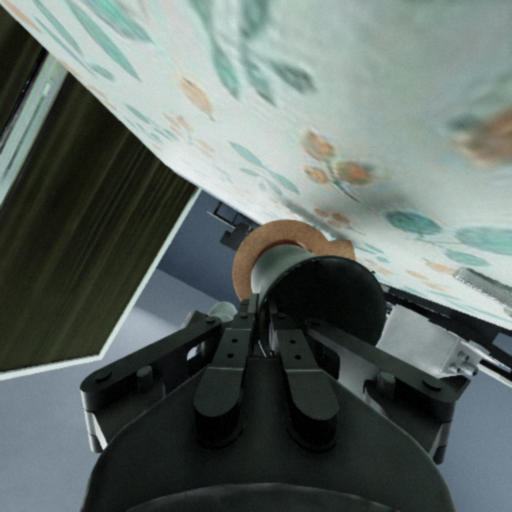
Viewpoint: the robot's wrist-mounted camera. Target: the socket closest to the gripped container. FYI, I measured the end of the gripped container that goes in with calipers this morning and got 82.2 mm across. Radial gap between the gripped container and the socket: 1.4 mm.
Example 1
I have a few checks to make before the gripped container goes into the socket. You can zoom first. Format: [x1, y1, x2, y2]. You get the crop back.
[210, 180, 370, 340]
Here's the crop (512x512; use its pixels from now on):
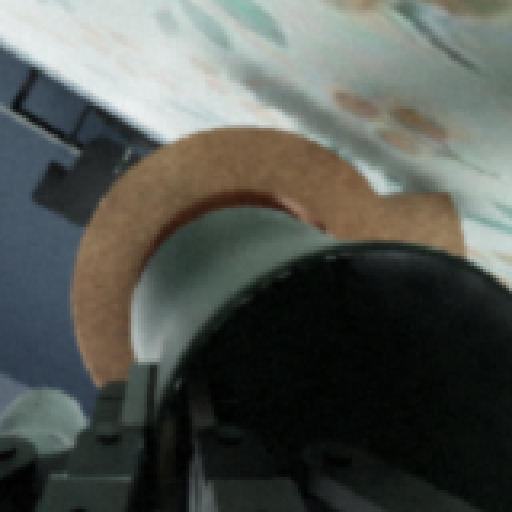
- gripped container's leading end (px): (241,316)
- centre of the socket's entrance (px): (243,298)
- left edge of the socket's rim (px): (134,299)
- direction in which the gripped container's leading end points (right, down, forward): [-0.11, -0.18, 0.98]
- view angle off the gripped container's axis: 23°
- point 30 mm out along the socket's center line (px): (262,315)
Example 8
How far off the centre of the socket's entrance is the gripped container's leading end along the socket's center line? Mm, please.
Can't tell exactly at this size: roughly 3 to 28 mm. A closer look would help.
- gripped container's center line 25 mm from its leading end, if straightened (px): (258,334)
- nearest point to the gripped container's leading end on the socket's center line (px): (251,306)
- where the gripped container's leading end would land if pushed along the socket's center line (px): (233,308)
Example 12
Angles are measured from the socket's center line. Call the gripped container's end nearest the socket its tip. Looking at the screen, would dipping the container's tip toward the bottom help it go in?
Yes
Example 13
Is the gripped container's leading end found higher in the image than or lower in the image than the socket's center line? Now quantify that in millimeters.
4 mm lower
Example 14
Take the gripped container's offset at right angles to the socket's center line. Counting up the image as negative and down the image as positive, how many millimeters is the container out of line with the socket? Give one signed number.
+4 mm
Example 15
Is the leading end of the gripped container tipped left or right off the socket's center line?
left
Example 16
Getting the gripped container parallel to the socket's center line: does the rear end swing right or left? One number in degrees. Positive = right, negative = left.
-3
